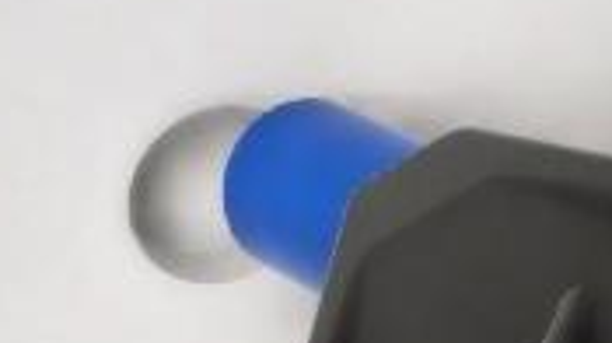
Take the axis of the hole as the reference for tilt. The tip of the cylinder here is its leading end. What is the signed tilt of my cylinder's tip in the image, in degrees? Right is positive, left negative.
-8°

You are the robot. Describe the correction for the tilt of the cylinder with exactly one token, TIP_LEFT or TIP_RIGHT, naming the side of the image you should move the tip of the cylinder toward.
TIP_RIGHT

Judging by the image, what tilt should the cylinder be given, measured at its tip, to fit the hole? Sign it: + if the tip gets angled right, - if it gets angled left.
8°

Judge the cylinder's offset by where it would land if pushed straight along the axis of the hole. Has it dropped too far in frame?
No

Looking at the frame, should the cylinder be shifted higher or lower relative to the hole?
Lower

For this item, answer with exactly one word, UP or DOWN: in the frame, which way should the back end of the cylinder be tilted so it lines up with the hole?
DOWN

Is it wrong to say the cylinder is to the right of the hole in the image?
No

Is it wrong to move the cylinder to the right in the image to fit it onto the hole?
Yes
